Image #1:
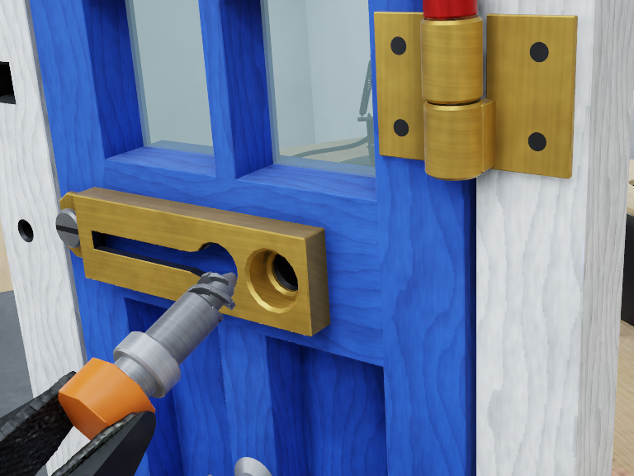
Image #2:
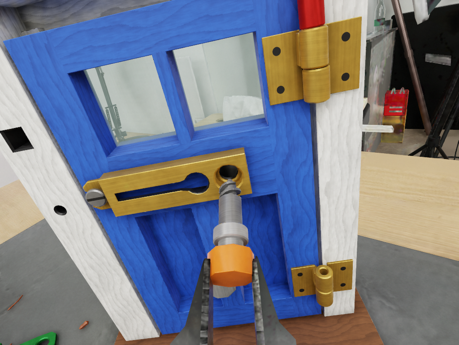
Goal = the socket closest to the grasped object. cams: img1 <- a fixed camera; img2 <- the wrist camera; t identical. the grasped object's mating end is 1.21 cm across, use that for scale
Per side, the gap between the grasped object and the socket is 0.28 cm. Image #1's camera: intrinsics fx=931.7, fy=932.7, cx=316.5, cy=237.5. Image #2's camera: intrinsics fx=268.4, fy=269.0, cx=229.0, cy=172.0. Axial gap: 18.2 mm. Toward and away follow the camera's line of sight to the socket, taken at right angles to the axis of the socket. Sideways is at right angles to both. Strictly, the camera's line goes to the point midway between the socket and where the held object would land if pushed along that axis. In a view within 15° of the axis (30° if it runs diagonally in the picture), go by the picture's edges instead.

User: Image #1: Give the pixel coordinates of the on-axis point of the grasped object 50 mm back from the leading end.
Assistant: (104, 409)
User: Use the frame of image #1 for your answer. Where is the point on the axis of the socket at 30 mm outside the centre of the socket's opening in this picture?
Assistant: (201, 319)
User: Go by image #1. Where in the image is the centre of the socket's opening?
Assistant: (272, 280)
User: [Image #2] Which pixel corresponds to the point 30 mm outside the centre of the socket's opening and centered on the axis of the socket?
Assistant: (229, 205)
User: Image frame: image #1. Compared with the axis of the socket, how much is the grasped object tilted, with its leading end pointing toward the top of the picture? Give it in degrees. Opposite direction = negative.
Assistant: 16
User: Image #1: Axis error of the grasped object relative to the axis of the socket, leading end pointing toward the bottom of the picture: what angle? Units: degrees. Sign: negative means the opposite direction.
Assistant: -16
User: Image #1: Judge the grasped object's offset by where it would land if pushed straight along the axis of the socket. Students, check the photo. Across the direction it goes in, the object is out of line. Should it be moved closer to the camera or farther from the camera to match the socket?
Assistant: Farther
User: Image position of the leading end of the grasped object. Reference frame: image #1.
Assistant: (234, 275)
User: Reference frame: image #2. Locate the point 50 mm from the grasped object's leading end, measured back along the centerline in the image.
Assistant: (231, 267)
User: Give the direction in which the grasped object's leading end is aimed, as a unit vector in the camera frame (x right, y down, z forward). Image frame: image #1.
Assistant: [0.58, -0.62, 0.53]
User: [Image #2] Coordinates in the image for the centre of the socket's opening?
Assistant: (228, 177)
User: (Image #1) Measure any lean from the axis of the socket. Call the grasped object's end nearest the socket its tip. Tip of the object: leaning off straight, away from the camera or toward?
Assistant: Toward
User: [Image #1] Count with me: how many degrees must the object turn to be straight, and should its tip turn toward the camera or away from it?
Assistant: 15 degrees, away from the camera.
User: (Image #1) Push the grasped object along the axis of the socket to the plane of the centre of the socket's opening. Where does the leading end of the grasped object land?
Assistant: (276, 253)
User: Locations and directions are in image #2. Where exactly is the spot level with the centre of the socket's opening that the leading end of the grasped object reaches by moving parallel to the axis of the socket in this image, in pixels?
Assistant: (229, 165)
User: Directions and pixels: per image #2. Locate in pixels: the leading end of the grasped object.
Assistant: (229, 179)
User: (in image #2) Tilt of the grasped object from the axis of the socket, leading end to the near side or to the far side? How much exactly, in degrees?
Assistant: near side, 22 degrees
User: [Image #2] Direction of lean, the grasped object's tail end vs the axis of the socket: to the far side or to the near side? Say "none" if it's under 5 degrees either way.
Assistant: far side
